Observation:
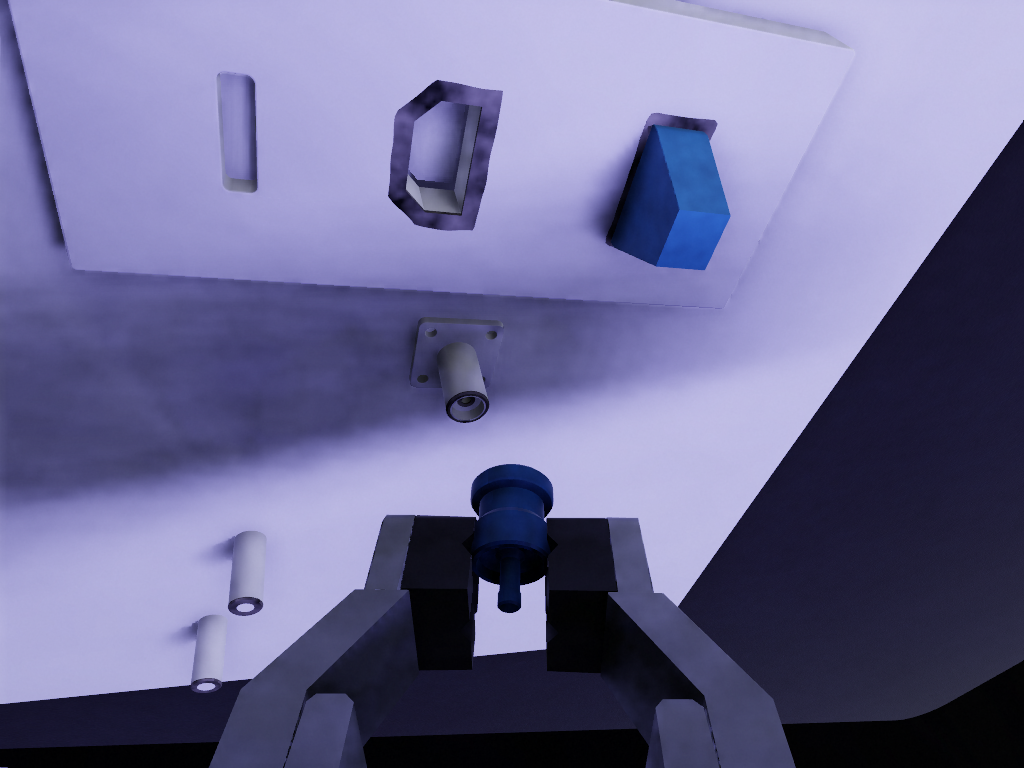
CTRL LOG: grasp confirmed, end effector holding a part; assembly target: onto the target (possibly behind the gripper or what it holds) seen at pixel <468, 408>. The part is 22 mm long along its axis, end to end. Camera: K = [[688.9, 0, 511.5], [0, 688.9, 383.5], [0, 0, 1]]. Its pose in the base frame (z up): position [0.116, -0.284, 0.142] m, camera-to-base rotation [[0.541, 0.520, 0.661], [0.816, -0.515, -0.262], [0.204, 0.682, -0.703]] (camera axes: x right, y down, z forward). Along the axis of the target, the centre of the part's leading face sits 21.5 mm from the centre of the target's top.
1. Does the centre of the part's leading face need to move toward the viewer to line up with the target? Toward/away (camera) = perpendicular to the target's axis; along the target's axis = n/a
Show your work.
Leading end at (512,488), target at (468,408)
Gap along the axis ≈ 21.5 mm
Pushed straight on, it lands at (489,399)
Its miss has a component of 4.0 px toward the viewer
Scale that way ≈ 3.62 px/mm
Offset = 4.0 / 3.62 = 1.1 mm
So: no
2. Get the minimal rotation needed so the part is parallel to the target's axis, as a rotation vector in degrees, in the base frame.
[-10, 8, 0]
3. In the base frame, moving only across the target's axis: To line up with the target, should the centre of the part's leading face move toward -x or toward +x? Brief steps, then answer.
Move to the right ≈ -4.3 mm, along [0.44, 0.90, 0.00]
Move away from the viewer ≈ 1.1 mm, along [0.90, -0.44, 0.00]
x: -4.3 × 0.44 + 1.1 × 0.9 = -0.9 mm
So: -x
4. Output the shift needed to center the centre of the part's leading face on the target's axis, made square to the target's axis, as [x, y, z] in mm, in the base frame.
[-0.9, -4.4, 0.0]
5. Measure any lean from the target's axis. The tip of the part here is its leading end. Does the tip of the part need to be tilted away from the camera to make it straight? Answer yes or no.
no
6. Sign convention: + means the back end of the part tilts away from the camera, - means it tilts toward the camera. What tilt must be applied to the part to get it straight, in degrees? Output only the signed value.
+2
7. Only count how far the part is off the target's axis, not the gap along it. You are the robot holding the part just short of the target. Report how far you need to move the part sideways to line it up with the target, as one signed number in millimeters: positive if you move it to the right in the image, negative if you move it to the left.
-4.3 mm
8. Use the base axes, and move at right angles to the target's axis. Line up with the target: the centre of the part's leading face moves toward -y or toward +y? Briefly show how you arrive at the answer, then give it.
Move to the right ≈ -4.3 mm, along [0.44, 0.90, 0.00]
Move away from the viewer ≈ 1.1 mm, along [0.90, -0.44, 0.00]
y: -4.3 × 0.9 + 1.1 × -0.44 = -4.4 mm
So: -y
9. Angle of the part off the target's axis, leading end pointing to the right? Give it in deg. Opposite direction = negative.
13
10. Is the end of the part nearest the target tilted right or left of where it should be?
right
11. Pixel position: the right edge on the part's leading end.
(553,485)
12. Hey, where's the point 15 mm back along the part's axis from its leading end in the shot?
(510,567)
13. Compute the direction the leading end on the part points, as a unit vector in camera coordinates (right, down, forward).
[0.02, -0.69, 0.72]
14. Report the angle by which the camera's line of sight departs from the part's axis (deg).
52
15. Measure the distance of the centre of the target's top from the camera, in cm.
13.2 cm
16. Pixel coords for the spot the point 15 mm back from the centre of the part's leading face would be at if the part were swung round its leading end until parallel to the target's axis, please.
(532,565)
